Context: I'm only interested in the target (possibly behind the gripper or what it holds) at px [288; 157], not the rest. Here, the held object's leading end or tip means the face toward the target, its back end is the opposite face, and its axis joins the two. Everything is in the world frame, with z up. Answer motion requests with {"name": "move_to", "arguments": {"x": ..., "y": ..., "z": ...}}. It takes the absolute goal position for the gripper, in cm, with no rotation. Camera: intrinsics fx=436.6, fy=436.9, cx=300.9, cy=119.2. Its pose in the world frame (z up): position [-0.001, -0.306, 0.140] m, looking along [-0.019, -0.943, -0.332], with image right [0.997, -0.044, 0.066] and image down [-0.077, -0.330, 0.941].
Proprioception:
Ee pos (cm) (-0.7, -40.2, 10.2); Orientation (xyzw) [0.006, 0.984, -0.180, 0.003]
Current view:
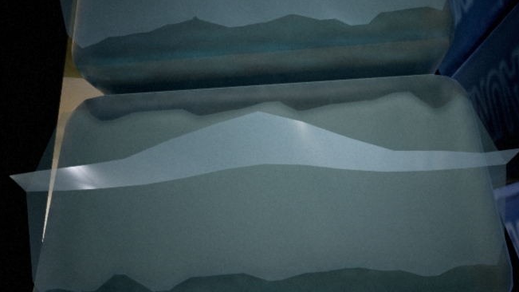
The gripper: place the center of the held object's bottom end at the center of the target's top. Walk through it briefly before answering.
Now at (-0.7, -40.2, 10.2)
Move by (0.0, 0.1, -0.6)
x: -0.7 + 0.0 = -0.7
y: -40.2 + 0.1 = -40.1
z: 10.2 - 0.6 = 9.6
=> {"name": "move_to", "arguments": {"x": -0.7, "y": -40.1, "z": 9.6}}
